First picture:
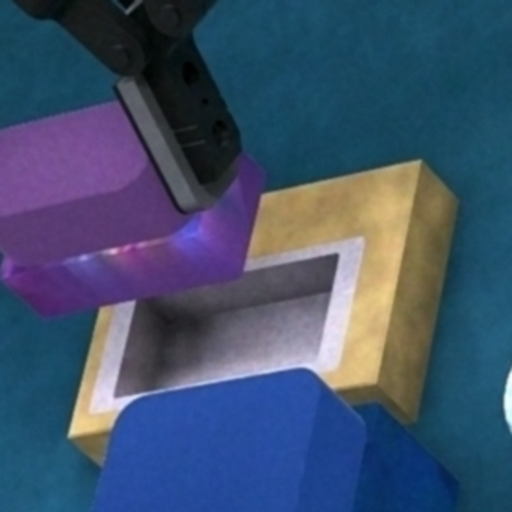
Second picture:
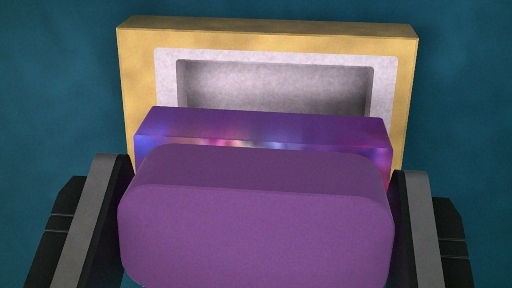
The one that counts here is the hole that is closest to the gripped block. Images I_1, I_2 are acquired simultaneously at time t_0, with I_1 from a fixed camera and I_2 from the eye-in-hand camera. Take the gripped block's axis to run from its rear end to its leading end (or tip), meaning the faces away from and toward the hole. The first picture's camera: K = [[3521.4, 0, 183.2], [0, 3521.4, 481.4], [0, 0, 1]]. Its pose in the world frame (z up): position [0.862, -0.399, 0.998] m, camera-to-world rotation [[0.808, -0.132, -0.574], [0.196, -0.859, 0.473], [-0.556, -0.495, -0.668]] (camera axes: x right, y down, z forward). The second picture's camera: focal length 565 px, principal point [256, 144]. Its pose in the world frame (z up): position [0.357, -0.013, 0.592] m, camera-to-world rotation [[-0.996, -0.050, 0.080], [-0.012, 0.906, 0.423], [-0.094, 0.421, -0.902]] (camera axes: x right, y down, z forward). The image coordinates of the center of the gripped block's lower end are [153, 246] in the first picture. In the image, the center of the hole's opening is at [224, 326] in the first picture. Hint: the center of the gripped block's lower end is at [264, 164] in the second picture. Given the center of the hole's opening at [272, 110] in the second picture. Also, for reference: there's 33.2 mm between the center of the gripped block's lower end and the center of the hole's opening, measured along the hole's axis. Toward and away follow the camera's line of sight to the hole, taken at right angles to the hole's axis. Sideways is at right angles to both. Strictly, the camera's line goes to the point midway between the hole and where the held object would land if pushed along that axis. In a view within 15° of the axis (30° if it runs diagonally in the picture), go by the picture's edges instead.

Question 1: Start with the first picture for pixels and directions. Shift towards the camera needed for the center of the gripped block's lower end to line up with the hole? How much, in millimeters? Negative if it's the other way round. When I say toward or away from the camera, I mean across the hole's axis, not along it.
1.9
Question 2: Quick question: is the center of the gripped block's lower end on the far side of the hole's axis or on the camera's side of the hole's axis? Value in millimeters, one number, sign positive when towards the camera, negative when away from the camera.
-1.9
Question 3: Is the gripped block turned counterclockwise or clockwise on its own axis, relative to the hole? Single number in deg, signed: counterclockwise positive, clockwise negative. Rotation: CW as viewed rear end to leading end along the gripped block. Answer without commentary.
-1
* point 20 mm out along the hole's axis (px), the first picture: [180, 284]
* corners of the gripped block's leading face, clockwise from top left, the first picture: [69, 215], [267, 170], [241, 278], [41, 319]
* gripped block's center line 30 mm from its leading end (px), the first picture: [80, 179]
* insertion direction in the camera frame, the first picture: [0.56, 0.49, 0.67]
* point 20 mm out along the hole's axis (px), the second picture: [267, 135]
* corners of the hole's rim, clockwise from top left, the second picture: [175, 58], [374, 66], [365, 159], [179, 150]
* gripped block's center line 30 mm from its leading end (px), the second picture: [256, 223]
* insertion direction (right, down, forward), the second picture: [0.09, -0.42, 0.90]
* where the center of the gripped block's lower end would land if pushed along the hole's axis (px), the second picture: [272, 118]
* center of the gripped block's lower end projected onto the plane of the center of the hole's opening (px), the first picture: [227, 317]
